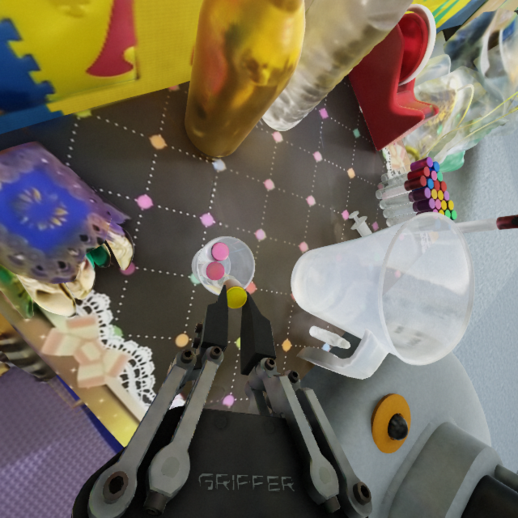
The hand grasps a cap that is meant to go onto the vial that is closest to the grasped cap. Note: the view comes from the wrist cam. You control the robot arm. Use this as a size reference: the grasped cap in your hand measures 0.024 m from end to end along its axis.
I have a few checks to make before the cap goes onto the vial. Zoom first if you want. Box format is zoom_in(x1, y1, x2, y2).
zoom_in(190, 240, 290, 340)
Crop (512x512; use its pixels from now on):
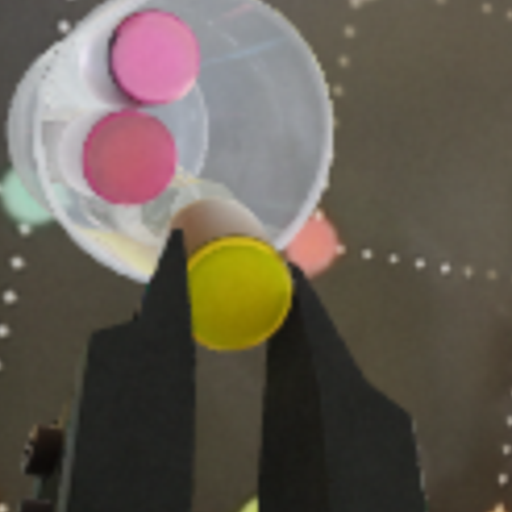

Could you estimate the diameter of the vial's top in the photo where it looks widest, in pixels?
72 px

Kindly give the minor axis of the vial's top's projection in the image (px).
67 px

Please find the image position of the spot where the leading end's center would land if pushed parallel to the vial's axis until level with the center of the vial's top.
(173, 237)

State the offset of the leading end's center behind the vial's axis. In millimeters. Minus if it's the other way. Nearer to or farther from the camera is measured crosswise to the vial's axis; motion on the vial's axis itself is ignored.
-4.4

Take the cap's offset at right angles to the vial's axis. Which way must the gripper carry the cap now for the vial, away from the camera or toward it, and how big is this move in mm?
Away from the camera, 4.4 mm.

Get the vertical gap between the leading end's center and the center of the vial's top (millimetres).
22.1 mm

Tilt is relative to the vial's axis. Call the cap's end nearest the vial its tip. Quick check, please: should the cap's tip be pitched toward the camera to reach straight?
Yes

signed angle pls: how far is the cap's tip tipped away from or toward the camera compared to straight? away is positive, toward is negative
+7°

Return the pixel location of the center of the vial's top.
(205, 215)

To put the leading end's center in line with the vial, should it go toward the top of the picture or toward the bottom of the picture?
Up

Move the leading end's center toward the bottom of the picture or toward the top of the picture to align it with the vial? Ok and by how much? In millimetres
Up, 5.1 mm

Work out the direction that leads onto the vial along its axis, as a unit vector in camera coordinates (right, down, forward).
[-0.41, 0.02, 0.91]

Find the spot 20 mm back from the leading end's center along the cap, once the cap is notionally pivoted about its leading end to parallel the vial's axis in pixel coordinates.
(255, 263)

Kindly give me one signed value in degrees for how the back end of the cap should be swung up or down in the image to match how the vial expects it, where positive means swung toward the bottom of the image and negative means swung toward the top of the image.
-12°

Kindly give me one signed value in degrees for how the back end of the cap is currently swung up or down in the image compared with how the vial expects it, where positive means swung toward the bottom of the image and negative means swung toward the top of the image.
+12°

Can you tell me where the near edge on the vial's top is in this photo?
(172, 206)

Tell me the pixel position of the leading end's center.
(212, 249)

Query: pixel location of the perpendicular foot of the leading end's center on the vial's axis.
(246, 225)

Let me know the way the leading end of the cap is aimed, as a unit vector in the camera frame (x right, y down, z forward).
[-0.25, -0.14, 0.96]
